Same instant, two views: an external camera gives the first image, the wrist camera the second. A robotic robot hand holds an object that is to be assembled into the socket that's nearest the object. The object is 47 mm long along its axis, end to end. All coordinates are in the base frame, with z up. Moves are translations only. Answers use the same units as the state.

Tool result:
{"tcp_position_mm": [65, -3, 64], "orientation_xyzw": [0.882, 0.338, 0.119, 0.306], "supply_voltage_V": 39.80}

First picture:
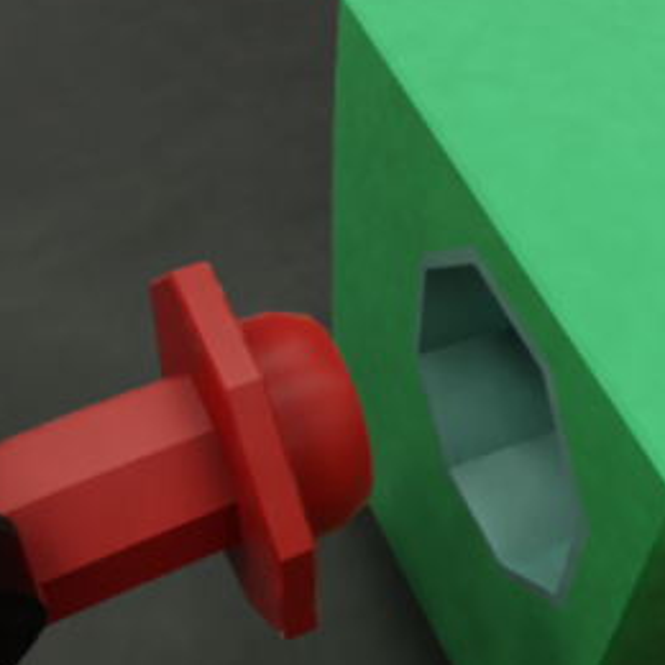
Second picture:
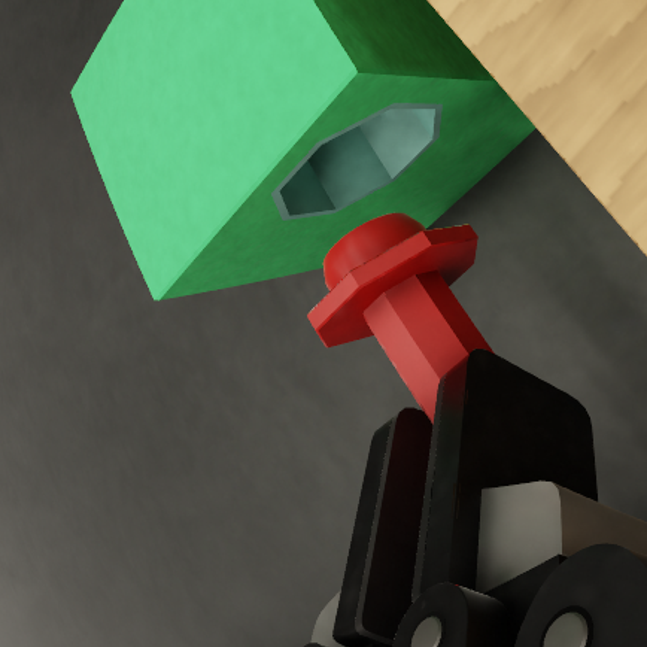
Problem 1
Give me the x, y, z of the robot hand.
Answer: [65, -3, 64]
